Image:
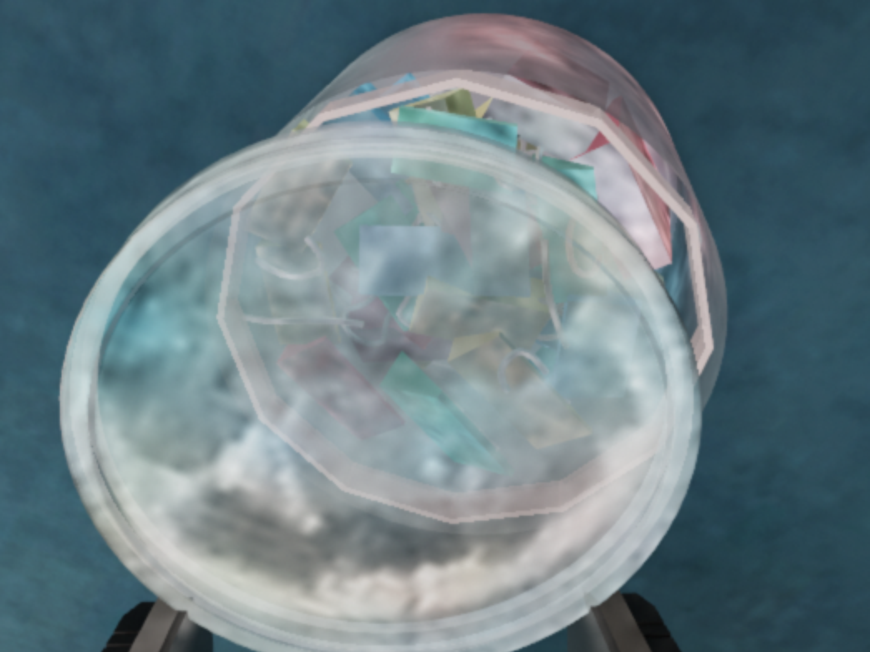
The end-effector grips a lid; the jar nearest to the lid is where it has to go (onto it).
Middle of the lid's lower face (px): x=382, y=414
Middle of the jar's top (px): x=453, y=332
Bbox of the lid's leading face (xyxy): [86, 120, 680, 624]
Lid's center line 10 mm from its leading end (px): x=380, y=449
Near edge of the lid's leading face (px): x=452, y=128
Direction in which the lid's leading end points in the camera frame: [0.01, -0.48, 0.88]
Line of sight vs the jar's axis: 29°
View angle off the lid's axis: 34°
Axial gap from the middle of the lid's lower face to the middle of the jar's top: 0.0210 m
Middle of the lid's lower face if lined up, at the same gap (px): x=440, y=391
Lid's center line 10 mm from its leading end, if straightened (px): x=371, y=449
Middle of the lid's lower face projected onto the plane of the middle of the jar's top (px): x=401, y=354
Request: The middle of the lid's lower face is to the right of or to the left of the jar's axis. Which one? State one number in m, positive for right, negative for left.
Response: -0.0086
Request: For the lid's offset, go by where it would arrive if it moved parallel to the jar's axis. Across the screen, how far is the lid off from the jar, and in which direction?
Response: 8.6 mm to the left
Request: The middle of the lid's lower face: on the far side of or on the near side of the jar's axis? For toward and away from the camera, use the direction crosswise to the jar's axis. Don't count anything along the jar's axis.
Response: Far side
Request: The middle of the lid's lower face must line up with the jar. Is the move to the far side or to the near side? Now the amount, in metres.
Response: Near side, 0.0077 m
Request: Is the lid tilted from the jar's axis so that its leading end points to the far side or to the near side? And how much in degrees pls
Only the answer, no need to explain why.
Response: Far side, 2°
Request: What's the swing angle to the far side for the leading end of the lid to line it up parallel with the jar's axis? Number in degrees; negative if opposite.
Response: -2
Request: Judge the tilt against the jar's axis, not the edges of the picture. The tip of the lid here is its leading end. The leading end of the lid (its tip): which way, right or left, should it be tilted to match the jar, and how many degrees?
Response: Right, 9°
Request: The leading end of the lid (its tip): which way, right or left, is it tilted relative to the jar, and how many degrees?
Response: Left, 9°
